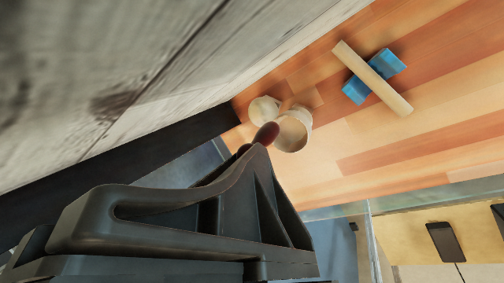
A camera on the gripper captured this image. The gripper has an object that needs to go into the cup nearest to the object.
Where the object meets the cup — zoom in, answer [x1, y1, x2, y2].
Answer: [230, 70, 340, 180]
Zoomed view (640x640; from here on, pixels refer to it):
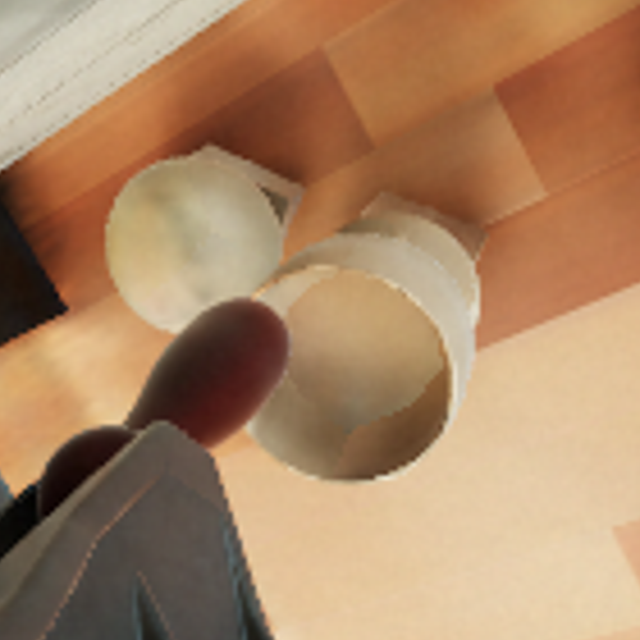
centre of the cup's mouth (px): [335, 380]
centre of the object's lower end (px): [246, 341]
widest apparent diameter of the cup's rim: 227 px
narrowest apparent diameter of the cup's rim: 204 px
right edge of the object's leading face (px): [293, 348]
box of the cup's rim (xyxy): [228, 271, 450, 481]
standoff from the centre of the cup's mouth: 24.6 mm
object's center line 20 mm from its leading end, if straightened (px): [208, 382]
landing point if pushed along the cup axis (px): [284, 300]

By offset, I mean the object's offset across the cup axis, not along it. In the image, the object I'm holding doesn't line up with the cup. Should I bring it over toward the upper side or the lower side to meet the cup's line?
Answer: lower

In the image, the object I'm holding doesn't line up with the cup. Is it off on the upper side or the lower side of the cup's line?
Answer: upper
